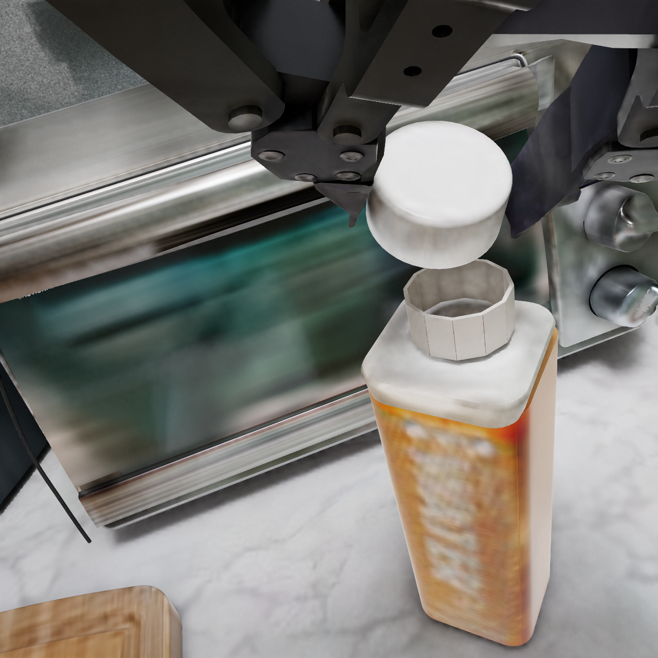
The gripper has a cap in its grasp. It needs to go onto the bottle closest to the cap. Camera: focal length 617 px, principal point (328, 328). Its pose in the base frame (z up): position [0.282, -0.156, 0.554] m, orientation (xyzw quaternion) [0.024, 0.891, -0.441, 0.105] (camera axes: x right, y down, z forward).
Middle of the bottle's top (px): (457, 287)
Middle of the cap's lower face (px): (432, 217)
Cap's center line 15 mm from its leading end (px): (439, 183)
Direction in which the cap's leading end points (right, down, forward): [0.00, 0.51, 0.86]
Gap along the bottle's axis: 27.4 mm
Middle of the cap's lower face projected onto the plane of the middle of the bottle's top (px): (441, 288)
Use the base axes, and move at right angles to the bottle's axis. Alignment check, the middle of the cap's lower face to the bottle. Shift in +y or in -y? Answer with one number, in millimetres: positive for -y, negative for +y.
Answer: -0.7
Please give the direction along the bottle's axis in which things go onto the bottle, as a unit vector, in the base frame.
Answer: [0.00, 0.00, -1.00]
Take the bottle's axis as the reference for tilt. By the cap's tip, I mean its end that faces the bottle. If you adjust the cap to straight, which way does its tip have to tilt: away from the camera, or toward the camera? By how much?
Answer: Toward the camera, 22 degrees
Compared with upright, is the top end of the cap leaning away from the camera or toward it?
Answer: toward
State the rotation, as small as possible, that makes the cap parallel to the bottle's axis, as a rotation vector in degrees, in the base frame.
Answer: [22, 13, 0]
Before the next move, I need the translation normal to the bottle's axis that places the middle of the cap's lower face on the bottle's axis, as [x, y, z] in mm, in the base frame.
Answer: [-5.4, 0.7, 0.0]
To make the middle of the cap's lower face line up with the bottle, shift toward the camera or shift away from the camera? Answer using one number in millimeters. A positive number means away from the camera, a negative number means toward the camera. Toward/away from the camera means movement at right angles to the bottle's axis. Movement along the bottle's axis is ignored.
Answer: -0.5
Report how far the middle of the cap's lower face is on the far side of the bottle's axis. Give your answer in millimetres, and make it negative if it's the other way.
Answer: 0.5
